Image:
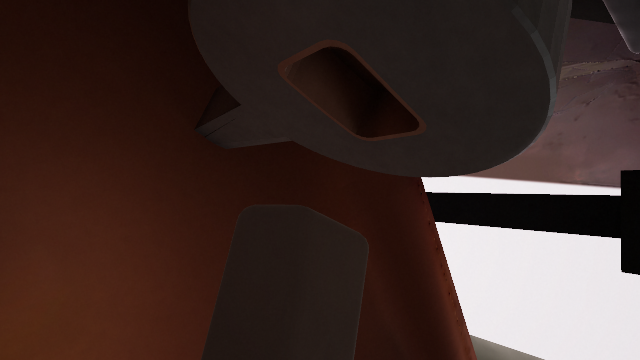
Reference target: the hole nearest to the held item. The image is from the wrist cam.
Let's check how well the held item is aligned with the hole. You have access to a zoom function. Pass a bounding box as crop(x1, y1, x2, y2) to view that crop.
crop(110, 0, 470, 360)
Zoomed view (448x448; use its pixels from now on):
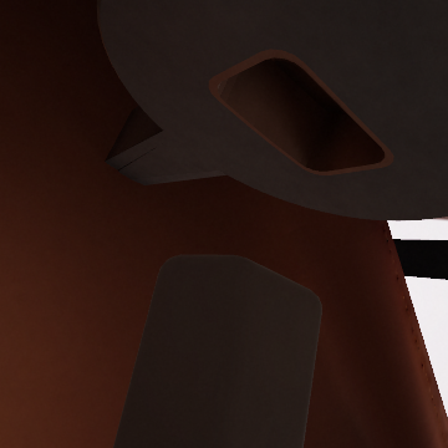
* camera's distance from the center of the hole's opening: 8.3 cm
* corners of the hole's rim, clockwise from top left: [207, 88], [284, 50], [394, 160], [311, 173]
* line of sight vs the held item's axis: 78.9°
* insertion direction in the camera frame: [0.34, -0.89, 0.30]
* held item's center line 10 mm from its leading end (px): [237, 329]
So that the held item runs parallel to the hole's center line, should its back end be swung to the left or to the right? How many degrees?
9.8° left
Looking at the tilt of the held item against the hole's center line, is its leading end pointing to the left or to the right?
left
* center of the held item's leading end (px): [248, 272]
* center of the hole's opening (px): [300, 124]
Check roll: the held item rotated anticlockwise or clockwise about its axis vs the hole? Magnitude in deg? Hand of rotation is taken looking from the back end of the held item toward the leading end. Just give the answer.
13.2° clockwise
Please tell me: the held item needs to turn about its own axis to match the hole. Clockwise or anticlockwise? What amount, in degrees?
13.2° anticlockwise
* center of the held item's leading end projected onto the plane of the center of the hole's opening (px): [298, 141]
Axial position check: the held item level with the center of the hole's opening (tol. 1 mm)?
no
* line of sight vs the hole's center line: 58.7°
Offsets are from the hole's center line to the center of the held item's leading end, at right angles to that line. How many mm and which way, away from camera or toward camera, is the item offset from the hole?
6 mm away from the camera.
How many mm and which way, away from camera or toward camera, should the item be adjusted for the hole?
6 mm toward the camera.
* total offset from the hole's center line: 6 mm
